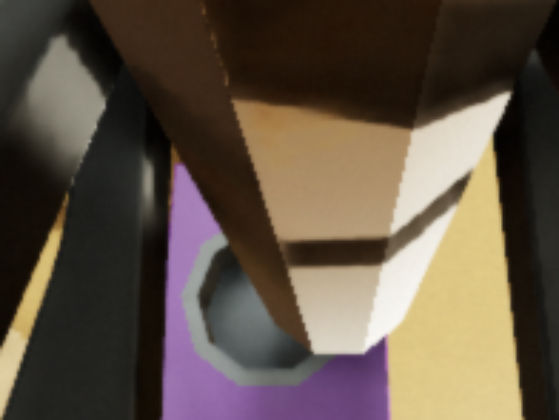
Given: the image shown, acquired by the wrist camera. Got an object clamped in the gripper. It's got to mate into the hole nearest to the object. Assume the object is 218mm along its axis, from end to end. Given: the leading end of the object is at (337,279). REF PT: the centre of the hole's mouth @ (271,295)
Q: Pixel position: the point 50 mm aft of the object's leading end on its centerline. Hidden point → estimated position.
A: (335,213)

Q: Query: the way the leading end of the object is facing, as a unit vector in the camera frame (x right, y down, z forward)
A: [0.00, 0.42, 0.91]

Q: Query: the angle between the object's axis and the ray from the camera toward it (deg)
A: 13°

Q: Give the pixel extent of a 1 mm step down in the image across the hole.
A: 3.9

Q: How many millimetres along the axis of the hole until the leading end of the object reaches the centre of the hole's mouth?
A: Unclear when looking along the axis: probably 9 to 27 mm. A look from the side would help.

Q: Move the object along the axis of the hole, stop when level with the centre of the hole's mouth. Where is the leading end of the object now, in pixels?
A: (333,292)

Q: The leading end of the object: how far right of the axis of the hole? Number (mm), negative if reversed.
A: 16.2

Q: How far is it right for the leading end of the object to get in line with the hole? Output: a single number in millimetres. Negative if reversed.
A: -16.2

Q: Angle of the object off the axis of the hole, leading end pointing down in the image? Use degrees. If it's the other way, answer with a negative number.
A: 0

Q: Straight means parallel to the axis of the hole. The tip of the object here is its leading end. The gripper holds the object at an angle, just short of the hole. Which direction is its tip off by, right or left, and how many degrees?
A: Right, 5 degrees

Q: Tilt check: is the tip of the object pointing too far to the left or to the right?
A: right

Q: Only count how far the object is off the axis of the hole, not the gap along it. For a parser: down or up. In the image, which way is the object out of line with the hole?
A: up

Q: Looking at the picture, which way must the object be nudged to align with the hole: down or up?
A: Down

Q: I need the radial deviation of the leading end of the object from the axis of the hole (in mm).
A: 16.2 mm
